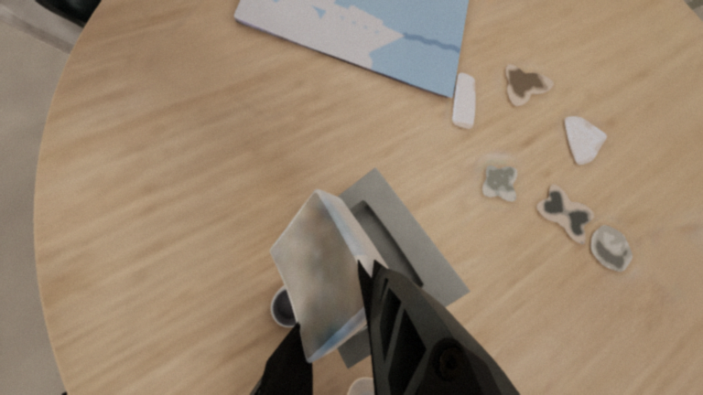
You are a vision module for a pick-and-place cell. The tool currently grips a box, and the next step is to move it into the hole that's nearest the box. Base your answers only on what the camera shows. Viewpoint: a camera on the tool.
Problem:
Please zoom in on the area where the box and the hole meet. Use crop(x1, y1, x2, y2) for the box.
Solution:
crop(210, 145, 460, 395)
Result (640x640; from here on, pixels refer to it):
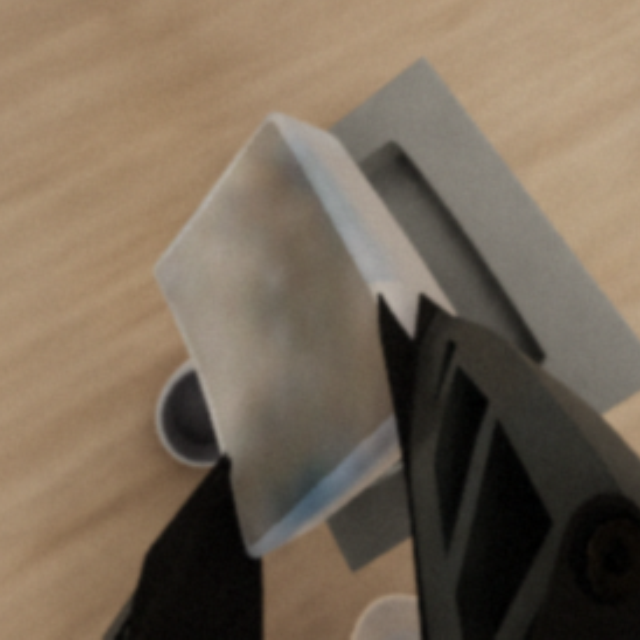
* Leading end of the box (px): (327, 315)
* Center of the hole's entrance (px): (382, 304)
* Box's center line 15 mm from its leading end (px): (280, 316)
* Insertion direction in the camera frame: [0.32, 0.19, 0.93]
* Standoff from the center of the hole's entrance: 23.5 mm
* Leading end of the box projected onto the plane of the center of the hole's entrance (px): (363, 308)
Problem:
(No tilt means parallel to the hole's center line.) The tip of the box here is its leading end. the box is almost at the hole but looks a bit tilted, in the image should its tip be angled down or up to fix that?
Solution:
its tip should be angled up.
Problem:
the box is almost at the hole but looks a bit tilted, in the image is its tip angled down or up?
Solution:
its tip is angled down.
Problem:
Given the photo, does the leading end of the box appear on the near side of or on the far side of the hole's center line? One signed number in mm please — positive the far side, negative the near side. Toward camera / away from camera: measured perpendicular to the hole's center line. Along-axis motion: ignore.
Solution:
5.0
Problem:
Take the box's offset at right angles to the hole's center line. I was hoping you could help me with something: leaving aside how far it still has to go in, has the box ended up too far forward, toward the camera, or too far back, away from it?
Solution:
back
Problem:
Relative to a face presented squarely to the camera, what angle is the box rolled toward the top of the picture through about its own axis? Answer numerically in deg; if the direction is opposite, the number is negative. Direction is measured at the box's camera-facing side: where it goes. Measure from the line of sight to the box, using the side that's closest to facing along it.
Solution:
34
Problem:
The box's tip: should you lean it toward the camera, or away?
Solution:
away
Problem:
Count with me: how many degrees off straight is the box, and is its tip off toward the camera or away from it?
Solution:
15 degrees, toward the camera.
